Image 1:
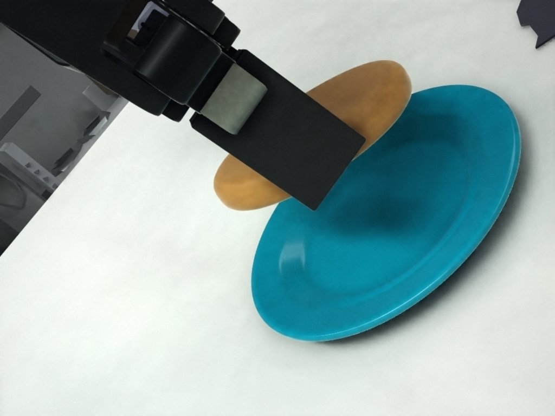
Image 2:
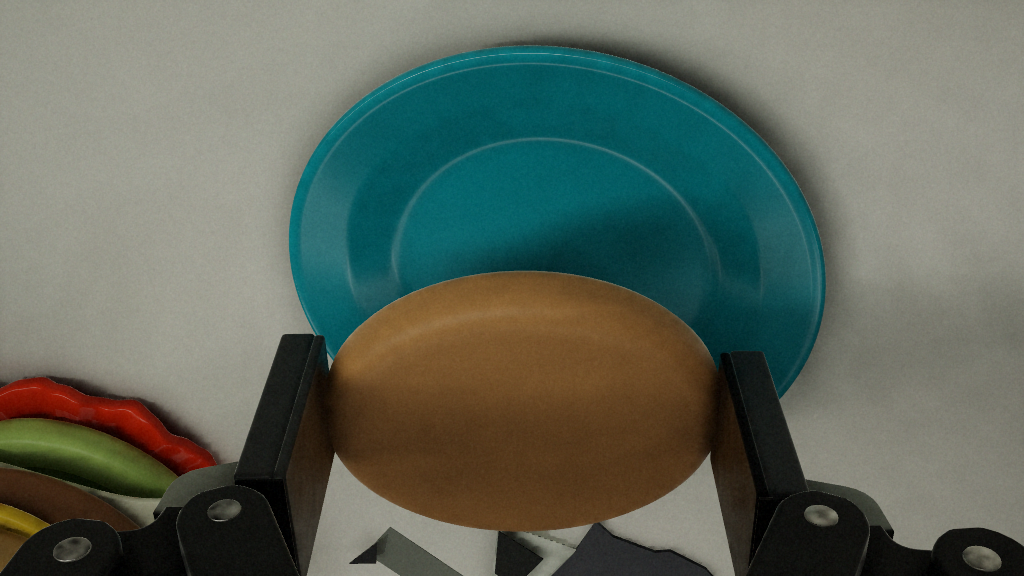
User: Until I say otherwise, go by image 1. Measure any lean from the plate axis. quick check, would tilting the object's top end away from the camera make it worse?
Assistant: yes
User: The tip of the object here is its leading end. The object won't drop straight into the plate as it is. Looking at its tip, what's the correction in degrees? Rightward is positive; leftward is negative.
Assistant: +10°
